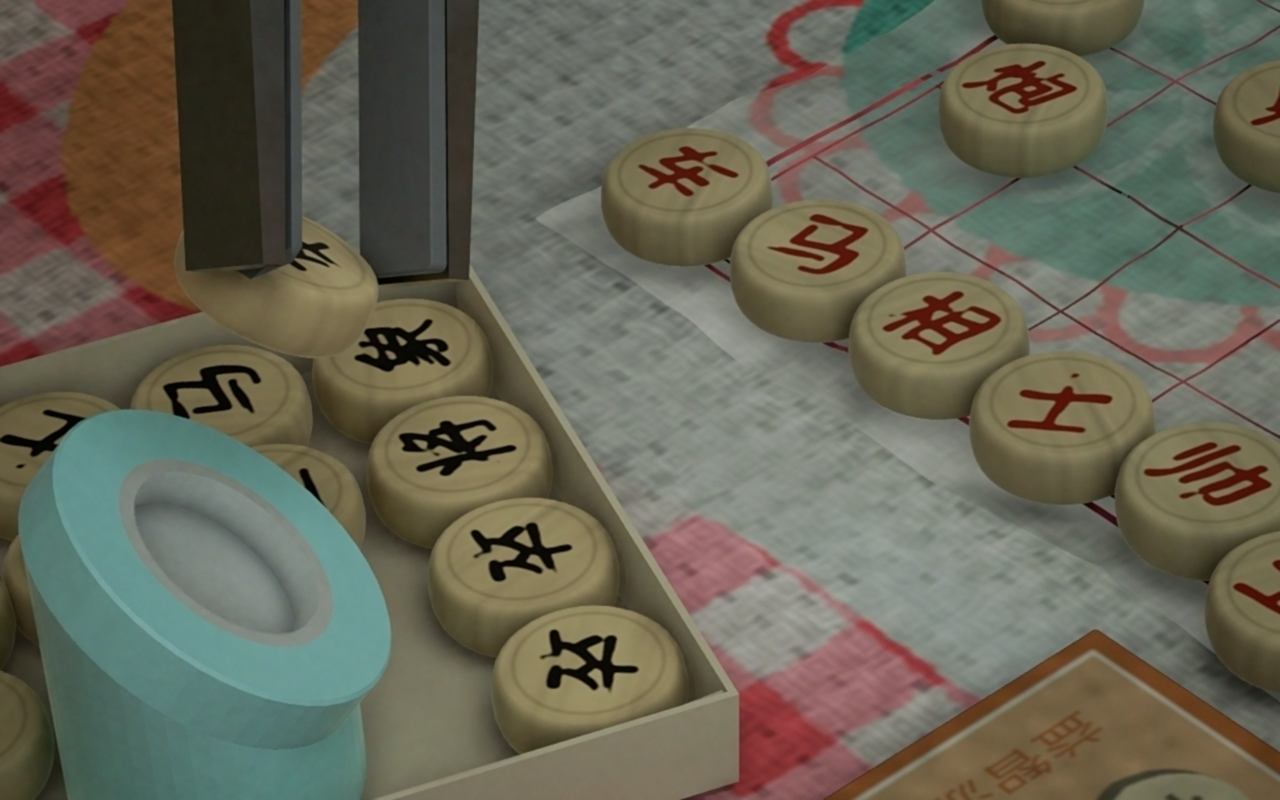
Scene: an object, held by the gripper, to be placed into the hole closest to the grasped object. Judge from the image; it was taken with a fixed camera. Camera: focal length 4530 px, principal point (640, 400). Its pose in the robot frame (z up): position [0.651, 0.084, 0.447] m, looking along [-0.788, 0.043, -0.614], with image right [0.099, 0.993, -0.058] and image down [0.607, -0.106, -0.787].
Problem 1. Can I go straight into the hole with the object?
Not yet. Tilt the object's back end 11 degrees to the right and 7 degrees nearer to the camera, pivoting on its leading end. Shift the object 17 mm to the right and 11 mm nearer to the camera. Then push it straight in.
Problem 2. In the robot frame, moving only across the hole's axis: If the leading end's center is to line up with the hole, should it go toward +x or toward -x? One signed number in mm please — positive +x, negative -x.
17
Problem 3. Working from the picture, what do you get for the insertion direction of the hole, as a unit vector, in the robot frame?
[0.00, -0.62, -0.78]
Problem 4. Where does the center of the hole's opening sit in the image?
(227, 552)
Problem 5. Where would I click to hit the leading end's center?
(259, 310)
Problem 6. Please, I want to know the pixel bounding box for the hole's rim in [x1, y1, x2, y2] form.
[133, 472, 318, 633]
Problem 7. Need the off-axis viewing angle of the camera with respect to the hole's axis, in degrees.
58 degrees
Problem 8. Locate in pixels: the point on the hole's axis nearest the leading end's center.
(333, 417)
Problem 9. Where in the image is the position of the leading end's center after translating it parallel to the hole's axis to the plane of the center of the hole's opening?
(155, 445)
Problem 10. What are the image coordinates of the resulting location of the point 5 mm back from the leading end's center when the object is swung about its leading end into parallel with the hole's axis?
(278, 285)
